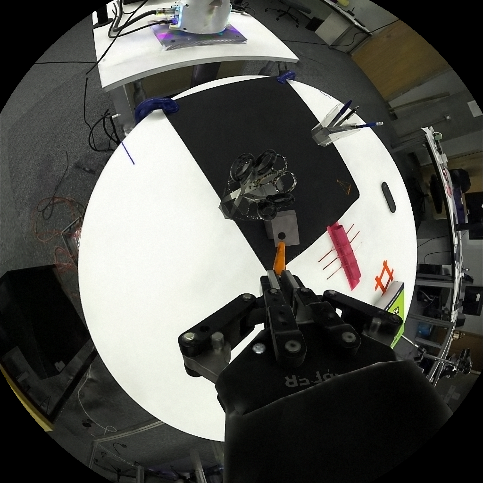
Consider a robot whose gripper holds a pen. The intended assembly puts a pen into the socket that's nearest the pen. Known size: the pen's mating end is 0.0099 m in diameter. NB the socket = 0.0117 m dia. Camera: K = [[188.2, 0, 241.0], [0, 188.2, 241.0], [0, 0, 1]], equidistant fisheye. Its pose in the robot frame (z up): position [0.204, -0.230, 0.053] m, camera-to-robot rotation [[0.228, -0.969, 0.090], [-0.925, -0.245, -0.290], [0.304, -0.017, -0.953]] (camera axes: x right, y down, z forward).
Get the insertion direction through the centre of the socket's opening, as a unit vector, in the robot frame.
[0.42, -0.40, -0.81]
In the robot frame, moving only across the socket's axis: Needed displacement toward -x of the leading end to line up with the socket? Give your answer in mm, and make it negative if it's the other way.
-7.0
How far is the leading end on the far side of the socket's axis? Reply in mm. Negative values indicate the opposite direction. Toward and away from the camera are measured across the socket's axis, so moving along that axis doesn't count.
7.9
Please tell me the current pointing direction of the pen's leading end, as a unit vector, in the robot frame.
[0.42, -0.41, -0.81]
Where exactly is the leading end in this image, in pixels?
[281, 241]
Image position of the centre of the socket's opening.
[281, 235]
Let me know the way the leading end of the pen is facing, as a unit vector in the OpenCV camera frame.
[0.23, -0.29, 0.93]
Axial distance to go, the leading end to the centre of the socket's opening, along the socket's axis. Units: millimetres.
Can't tell exactly from this far: probably 0 to 22 mm. A closer look would settle it.
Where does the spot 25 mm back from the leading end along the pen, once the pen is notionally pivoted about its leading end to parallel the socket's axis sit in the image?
[281, 246]
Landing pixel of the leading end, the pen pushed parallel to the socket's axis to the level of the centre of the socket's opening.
[281, 240]
